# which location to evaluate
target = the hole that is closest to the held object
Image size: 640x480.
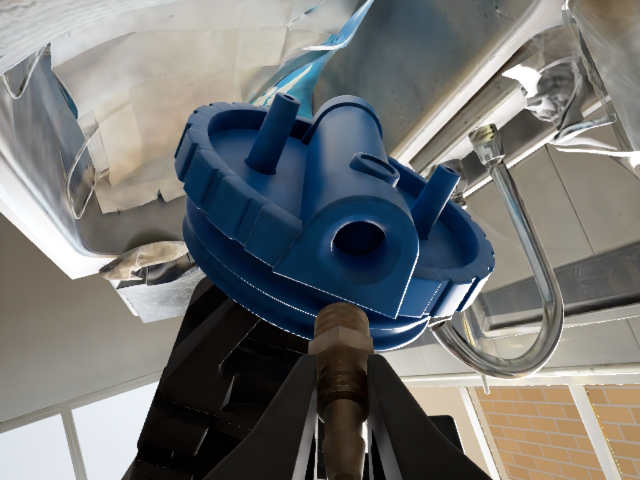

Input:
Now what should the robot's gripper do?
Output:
Move the held object 5.9 mm right and 18.0 mm closer to the camera. Then push it straight in.
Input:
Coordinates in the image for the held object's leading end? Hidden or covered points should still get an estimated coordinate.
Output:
(341, 322)
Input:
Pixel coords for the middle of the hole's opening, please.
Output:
(360, 251)
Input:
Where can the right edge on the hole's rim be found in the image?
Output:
(396, 248)
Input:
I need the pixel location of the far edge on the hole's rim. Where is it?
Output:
(362, 282)
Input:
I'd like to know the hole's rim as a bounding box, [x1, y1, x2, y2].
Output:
[324, 218, 396, 282]
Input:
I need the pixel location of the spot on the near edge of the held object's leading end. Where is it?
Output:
(339, 300)
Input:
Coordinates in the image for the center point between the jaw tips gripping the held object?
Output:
(342, 376)
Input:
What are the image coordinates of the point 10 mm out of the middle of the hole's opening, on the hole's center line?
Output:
(362, 272)
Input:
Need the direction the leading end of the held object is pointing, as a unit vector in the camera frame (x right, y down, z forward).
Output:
[0.02, -0.48, 0.88]
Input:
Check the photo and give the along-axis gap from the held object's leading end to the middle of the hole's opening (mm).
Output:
3.2
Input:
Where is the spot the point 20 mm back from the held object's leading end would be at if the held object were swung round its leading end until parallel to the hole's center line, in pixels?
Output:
(343, 378)
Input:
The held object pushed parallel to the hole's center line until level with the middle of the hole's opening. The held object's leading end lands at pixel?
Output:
(341, 315)
